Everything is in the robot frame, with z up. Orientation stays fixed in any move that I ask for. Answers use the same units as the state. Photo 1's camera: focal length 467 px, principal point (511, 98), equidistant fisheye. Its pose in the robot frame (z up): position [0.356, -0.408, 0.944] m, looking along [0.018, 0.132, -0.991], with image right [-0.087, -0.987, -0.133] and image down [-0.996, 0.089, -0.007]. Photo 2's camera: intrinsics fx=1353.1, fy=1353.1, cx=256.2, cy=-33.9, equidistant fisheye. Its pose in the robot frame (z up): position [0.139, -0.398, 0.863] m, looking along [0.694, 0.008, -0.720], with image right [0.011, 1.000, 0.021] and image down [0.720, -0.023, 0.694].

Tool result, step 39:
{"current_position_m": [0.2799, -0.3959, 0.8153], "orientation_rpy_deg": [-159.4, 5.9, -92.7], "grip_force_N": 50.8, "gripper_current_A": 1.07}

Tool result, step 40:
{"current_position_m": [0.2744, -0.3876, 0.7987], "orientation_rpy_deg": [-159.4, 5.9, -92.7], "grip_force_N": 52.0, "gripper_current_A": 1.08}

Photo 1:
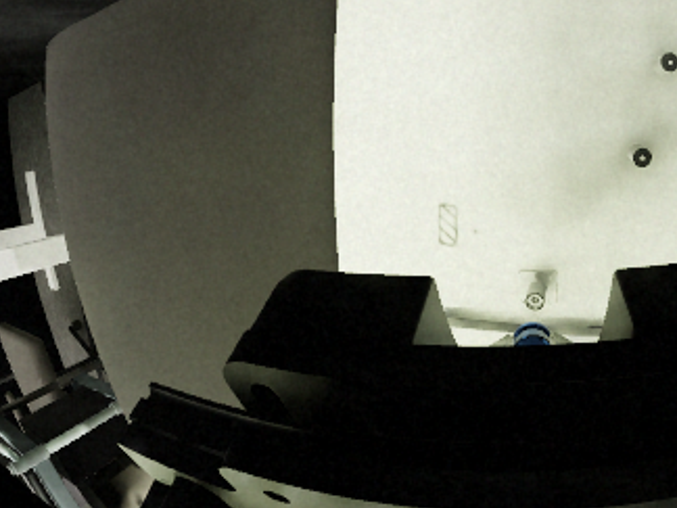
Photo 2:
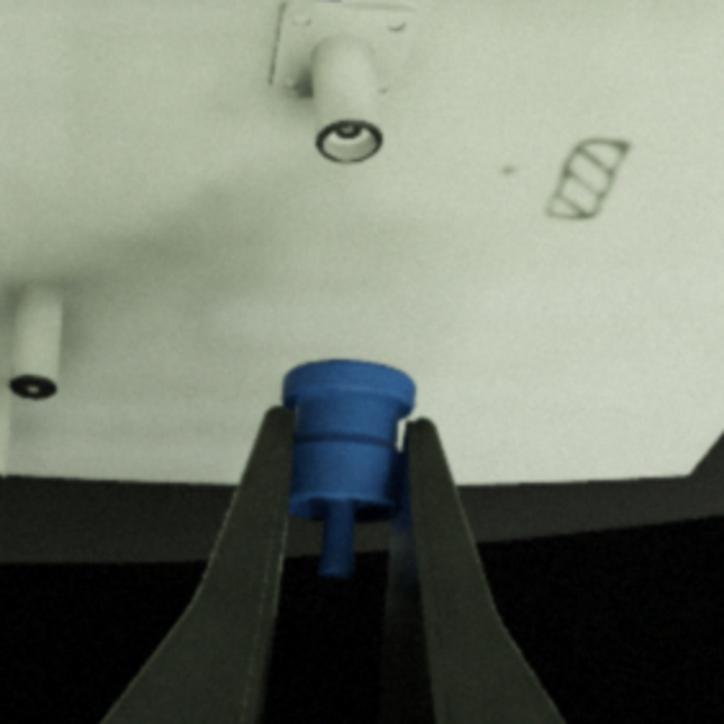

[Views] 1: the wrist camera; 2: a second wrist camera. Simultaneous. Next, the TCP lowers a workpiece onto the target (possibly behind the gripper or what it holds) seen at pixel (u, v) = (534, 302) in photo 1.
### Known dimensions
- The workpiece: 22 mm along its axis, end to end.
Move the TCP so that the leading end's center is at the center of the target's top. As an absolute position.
[0.2747, -0.3855, 0.7652]
